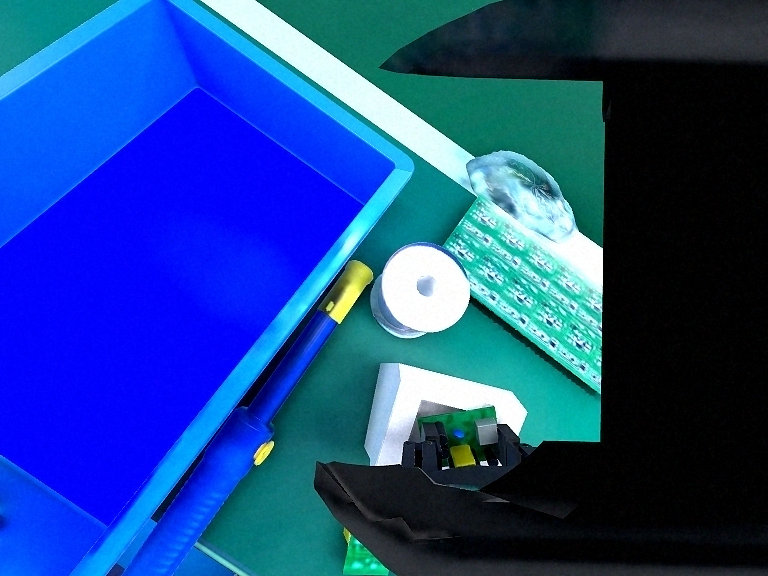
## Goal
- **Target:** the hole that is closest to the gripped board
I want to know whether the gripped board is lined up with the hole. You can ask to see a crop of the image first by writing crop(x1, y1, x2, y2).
crop(350, 320, 570, 540)
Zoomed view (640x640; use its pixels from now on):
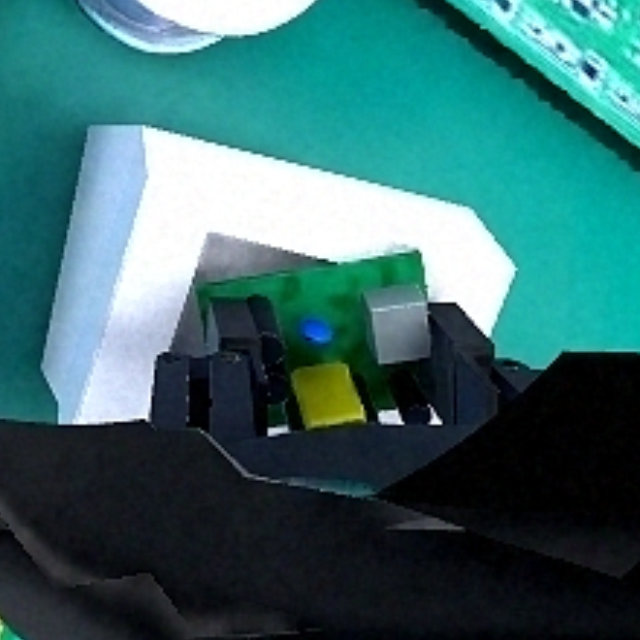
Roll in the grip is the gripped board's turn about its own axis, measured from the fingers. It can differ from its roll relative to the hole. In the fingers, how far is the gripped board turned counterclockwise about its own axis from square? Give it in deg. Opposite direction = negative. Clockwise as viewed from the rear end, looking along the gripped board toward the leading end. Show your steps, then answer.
Across its leading end, its midline runs from (207, 359) to (430, 325)
Square in the fingers, that would run from (206, 339) to (430, 345)
So it's rolled about 11° counterclockwise
So: +11
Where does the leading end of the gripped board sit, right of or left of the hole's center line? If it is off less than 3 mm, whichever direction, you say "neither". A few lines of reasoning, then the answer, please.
Leading end at (318, 342), hole at (292, 333)
Gap along the axis ≈ 2.5 mm
Pushed straight in, it lands at (315, 334)
Its miss has a component of 21.2 px right
Scale that way ≈ 4.61 px/mm
Offset = 21.2 / 4.61 = 4.6 mm
So: right
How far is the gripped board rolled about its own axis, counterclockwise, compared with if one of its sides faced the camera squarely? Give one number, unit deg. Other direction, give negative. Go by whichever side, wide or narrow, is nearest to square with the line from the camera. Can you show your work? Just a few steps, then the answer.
Across its leading end, its midline runs from (207, 359) to (430, 325)
Square to the camera, that would run from (211, 374) to (426, 309)
So it's rolled about 9° clockwise
So: -9
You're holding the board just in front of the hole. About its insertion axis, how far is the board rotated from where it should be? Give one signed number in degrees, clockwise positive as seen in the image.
-25°
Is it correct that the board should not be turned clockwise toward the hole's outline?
No
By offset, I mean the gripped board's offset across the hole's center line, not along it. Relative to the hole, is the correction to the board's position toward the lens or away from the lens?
Toward the lens
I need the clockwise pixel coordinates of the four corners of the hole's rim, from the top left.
(207, 230), (428, 284), (373, 430), (159, 380)
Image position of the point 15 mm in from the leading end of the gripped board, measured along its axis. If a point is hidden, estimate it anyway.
(335, 391)
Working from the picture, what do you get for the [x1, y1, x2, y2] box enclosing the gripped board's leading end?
[194, 249, 439, 431]
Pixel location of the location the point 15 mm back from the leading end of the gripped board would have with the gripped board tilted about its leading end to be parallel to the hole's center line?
(336, 393)
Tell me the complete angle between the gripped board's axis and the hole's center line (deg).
1°
